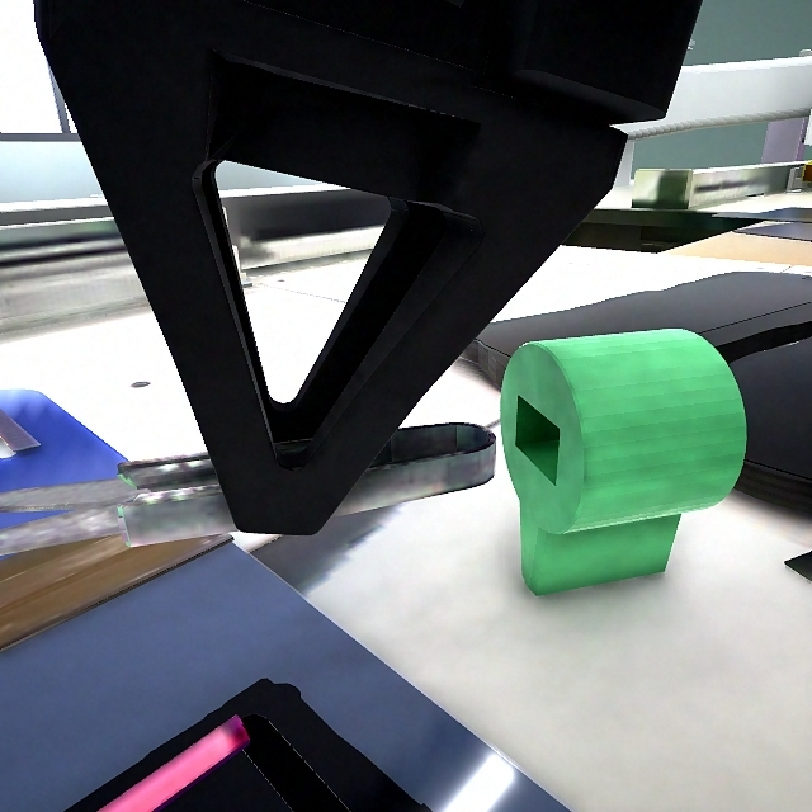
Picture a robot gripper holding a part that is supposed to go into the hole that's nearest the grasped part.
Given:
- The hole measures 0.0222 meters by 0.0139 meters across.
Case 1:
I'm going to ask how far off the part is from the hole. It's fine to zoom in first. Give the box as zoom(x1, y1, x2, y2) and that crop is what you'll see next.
zoom(270, 240, 700, 670)
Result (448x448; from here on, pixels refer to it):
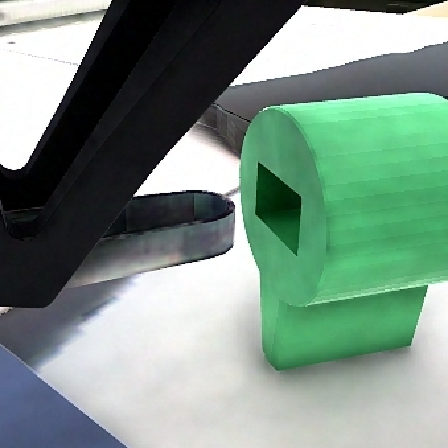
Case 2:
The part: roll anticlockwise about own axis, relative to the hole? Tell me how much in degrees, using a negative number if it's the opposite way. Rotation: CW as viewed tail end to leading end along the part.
0
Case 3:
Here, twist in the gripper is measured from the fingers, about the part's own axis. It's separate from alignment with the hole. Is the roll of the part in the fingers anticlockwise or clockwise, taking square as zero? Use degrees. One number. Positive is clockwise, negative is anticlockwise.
-1
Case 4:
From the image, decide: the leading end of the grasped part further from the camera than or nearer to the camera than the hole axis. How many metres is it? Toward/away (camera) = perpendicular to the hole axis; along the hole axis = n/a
Nearer, 0.0125 m
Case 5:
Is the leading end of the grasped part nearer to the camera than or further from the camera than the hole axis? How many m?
Nearer, 0.0125 m
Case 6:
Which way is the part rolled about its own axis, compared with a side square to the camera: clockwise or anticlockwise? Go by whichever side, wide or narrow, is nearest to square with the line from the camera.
Clockwise
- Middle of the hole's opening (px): x=276, y=206
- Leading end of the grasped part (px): x=232, y=217
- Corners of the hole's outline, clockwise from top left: x=257, y=161, x=302, y=197, x=297, y=257, x=255, y=214
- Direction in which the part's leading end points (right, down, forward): [0.97, -0.12, 0.21]
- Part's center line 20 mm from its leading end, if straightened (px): x=135, y=230
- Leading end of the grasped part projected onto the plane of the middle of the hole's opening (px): x=302, y=208
